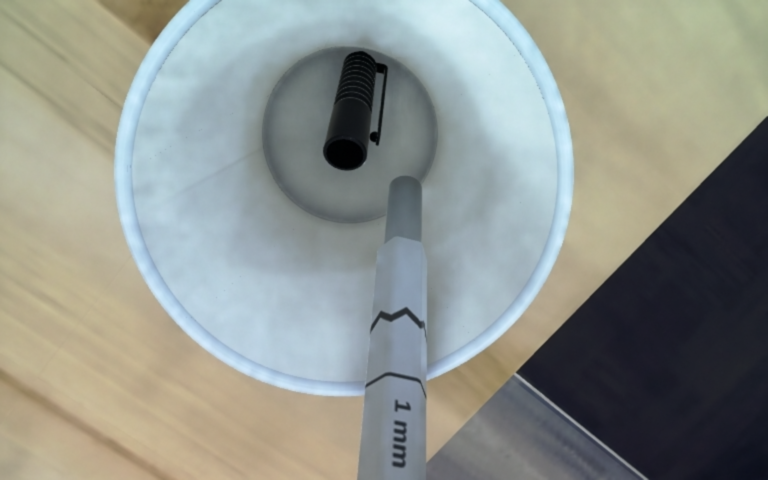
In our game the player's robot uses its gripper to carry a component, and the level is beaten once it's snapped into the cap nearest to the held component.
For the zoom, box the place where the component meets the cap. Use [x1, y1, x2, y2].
[300, 100, 520, 320]
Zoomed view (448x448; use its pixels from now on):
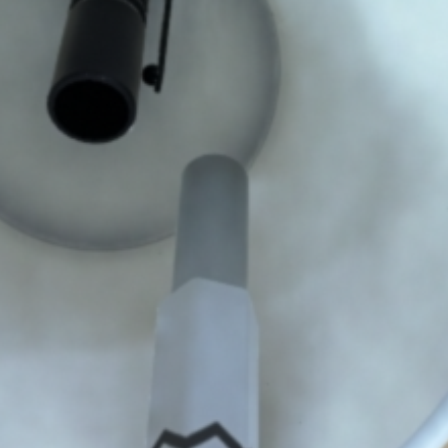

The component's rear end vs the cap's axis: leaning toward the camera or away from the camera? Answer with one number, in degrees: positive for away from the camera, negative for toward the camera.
-8

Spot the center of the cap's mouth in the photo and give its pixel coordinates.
(91, 110)

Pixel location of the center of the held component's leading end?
(214, 182)

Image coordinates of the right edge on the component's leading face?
(248, 187)

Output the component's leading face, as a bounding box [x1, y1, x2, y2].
[180, 153, 248, 210]

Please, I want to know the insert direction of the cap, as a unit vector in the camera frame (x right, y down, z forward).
[0.06, -0.74, 0.67]

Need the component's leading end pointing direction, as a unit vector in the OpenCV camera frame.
[0.05, -0.63, 0.77]

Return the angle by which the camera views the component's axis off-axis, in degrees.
34

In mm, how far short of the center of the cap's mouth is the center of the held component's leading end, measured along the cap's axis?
11.8 mm

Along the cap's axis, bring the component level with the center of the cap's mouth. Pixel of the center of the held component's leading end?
(217, 124)

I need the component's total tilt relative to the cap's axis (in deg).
8
